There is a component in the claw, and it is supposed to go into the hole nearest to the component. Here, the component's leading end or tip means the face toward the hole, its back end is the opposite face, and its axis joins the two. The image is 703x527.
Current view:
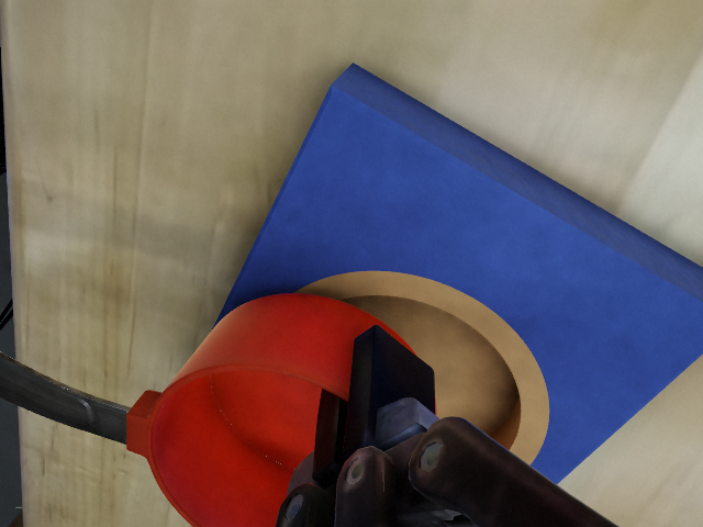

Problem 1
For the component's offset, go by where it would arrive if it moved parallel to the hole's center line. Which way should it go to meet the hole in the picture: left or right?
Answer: Right
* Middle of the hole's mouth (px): x=392, y=401
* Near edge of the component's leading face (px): x=347, y=299
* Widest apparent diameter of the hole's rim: 251 px
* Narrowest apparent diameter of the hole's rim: 187 px
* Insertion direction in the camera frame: [0.25, -0.49, 0.83]
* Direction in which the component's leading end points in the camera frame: [0.24, -0.49, 0.84]
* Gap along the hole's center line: 3 mm
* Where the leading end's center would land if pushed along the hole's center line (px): x=321, y=383
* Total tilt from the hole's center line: 1°
